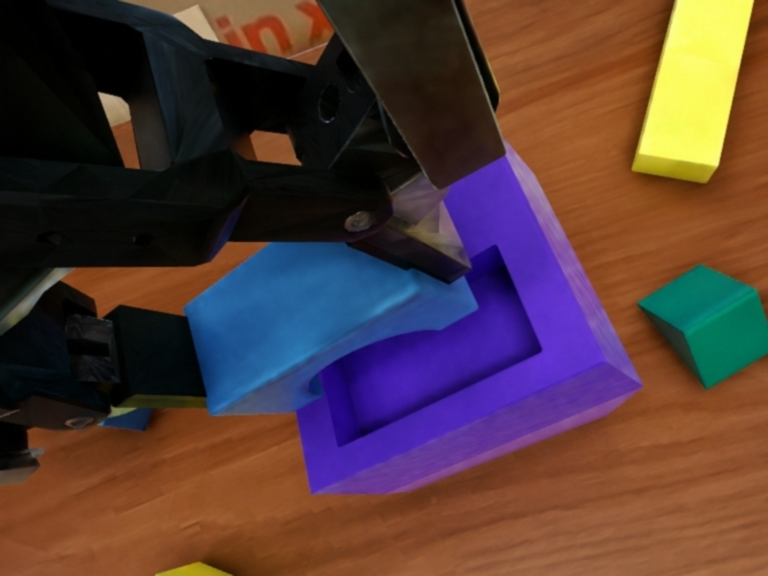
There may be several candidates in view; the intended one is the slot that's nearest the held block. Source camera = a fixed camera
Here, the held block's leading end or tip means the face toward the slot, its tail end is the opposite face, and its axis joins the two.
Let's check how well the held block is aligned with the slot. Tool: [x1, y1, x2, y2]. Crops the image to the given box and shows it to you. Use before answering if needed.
[230, 100, 650, 520]
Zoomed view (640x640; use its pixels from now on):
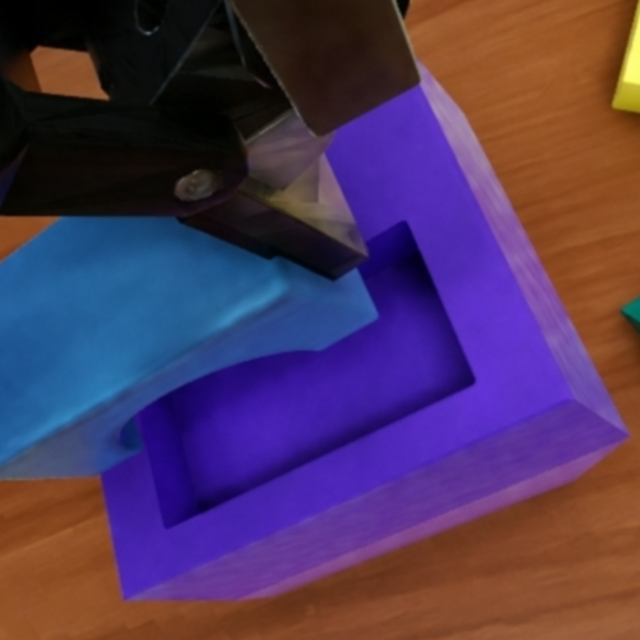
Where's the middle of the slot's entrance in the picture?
(281, 380)
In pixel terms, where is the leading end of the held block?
(197, 328)
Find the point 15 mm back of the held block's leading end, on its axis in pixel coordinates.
(143, 316)
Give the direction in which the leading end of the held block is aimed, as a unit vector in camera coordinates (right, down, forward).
[0.52, 0.16, 0.84]
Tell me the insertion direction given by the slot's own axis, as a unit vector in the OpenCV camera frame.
[0.57, 0.28, 0.77]
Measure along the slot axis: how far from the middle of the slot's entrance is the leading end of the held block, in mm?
10.9 mm
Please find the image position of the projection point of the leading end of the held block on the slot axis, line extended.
(245, 367)
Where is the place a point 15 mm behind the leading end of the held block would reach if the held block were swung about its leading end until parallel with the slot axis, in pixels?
(139, 304)
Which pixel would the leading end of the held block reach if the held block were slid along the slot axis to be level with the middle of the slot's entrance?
(233, 342)
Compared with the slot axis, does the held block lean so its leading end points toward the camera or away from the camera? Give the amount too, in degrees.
away, 6.3°
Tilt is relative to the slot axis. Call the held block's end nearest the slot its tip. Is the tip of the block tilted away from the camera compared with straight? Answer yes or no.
yes
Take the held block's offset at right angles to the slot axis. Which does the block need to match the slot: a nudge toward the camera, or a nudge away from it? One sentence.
It needs a nudge toward the camera.
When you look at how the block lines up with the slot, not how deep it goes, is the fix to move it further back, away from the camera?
No
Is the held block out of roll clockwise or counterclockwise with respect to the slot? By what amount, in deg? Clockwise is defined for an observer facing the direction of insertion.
counterclockwise, 1.3°
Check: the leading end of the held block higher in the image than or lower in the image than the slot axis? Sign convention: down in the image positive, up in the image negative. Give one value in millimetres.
-3.2
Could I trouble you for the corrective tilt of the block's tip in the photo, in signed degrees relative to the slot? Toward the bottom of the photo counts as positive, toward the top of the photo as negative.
+5.6°
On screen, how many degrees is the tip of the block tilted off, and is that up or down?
5.6°, up
